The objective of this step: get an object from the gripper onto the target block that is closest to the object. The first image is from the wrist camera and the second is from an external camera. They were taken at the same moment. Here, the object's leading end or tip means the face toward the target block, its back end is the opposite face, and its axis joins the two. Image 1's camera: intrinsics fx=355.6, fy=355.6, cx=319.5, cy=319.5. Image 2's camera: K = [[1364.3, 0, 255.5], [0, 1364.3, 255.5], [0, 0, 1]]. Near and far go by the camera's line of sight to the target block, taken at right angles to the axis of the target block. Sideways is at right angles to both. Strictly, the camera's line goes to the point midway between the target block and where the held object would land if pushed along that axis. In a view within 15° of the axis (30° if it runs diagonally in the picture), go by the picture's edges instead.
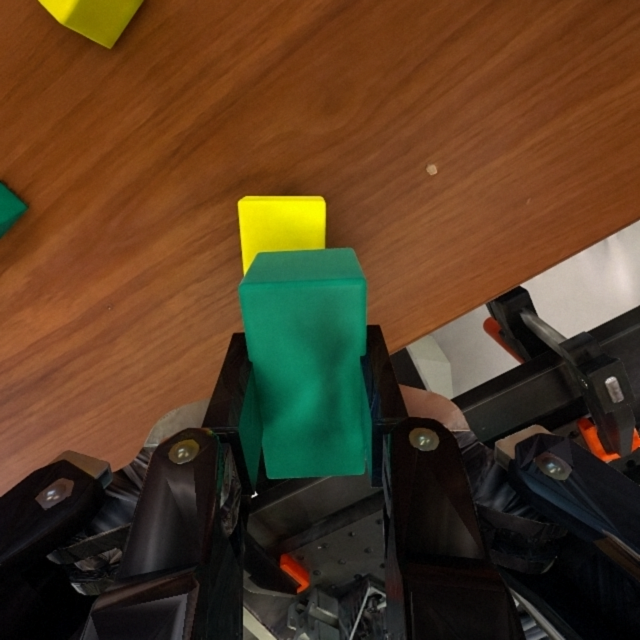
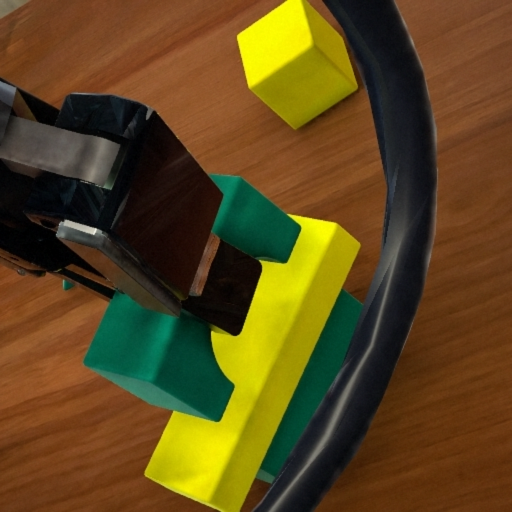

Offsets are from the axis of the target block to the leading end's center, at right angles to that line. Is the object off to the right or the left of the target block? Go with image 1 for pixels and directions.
It's off to the right.
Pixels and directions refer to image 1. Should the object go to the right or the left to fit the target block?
It should go to the left.
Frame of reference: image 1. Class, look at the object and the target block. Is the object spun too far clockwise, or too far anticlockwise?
anticlockwise
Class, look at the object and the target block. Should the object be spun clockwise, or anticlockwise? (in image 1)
clockwise
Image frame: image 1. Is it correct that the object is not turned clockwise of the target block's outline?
Yes
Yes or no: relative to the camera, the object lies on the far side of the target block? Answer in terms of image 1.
No
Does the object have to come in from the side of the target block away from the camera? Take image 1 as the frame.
No
